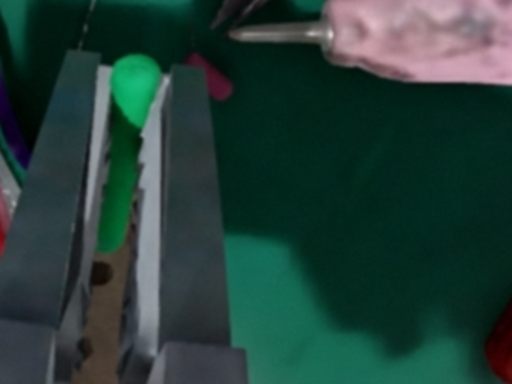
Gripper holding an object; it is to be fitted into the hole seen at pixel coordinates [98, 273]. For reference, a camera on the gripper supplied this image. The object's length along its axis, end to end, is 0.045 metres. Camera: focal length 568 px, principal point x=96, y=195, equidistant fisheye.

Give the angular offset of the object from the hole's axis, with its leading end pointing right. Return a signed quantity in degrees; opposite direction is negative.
1

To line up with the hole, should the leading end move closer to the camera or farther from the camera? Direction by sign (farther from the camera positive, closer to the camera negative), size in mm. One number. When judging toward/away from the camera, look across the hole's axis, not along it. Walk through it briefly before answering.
Leading end at x=106, y=242, hole at x=98, y=273
Gap along the axis ≈ 26.5 mm
Pushed straight in, it lands at x=92, y=307
Its miss has a component of 34.4 px closer to the camera
Scale that way ≈ 3.76 px/mm
Offset = 34.4 / 3.76 = 9.1 mm
Answer: 9.1

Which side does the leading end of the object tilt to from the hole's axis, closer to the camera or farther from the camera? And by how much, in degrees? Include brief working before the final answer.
Leading end at x=106, y=242
30 mm back along its center line: x=124, y=140
If it were straight, that would be at x=129, y=127
The difference has a component of 12.9 px closer to the camera
At about 4.81 px/mm, that's 12.9 / 4.81 = 2.7 mm
Its back end leans asin(2.7 / 30) = 5° that way, so its leading end points farther from the camera
Answer: Farther, 5°
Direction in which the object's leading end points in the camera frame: [-0.07, 0.55, 0.83]
